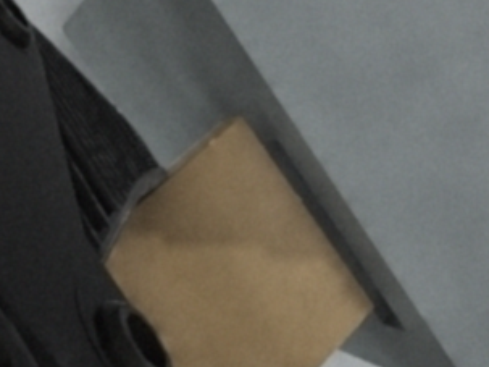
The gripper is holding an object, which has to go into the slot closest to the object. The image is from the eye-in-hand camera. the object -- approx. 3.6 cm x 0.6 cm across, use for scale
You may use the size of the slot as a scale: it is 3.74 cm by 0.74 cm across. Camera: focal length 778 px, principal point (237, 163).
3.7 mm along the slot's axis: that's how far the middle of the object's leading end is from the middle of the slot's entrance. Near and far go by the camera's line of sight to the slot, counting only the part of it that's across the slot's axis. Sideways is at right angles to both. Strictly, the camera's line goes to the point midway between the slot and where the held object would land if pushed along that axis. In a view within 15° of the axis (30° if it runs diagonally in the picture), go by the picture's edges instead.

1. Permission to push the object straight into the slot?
No. Tilt the object's back end 4.0 degrees up in the image and 6.4 degrees away from the camera, pivoting on its leading end. Shift the object 5.9 mm down in the image and 6.2 mm away from the camera. Then guide it straight in.
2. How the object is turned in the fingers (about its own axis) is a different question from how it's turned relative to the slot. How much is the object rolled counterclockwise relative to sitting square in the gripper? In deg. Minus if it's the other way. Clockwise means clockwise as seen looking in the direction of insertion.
0.1
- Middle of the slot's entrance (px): (333, 237)
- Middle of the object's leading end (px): (300, 214)
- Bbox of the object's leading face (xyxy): [223, 114, 376, 306]
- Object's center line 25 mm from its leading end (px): (181, 330)
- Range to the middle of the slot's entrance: 12.4 cm
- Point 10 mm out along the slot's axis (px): (286, 277)
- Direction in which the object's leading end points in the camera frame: [0.68, -0.61, 0.41]
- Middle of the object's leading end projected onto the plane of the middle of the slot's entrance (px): (318, 199)
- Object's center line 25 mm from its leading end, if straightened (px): (171, 323)
